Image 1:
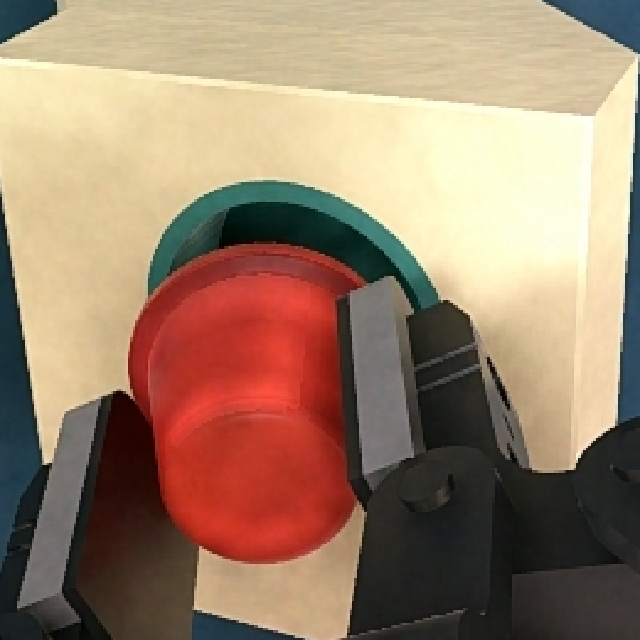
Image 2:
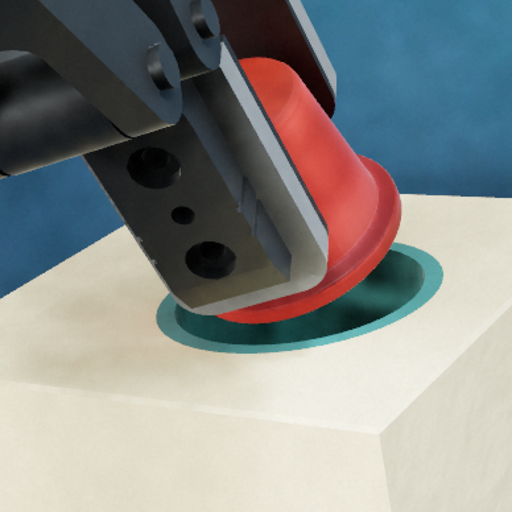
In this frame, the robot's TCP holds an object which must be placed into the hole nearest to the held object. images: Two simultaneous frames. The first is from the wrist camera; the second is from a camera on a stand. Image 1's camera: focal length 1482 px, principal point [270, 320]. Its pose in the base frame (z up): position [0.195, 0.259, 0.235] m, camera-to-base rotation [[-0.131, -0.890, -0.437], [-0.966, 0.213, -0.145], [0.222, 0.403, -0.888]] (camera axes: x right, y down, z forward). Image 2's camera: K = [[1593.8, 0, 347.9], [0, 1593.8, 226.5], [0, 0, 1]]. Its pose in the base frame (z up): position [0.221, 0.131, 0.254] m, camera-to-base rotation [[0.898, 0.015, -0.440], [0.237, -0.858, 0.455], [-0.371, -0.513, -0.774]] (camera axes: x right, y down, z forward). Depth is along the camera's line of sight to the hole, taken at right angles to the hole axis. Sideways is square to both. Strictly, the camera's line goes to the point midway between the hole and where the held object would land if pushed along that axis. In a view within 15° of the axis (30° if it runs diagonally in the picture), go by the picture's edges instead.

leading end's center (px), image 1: [265, 363]
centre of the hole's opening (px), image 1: [294, 337]
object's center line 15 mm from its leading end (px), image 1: [262, 431]
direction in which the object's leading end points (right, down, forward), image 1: [0.02, -0.50, 0.87]
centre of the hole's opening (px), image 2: [299, 291]
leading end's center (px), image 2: [294, 240]
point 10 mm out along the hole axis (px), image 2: [288, 229]
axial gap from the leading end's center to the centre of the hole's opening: 8 mm
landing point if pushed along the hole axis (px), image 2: [303, 291]
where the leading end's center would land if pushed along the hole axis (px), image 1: [292, 333]
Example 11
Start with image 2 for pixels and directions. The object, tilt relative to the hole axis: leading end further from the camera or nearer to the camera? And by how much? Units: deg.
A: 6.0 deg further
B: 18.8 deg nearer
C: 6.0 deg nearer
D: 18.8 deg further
D
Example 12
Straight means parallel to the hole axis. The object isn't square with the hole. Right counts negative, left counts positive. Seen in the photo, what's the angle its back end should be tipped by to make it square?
-14.7°
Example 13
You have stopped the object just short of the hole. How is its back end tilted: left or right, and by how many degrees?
Left, 14.7°
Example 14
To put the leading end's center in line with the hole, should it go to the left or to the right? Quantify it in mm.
1 mm left
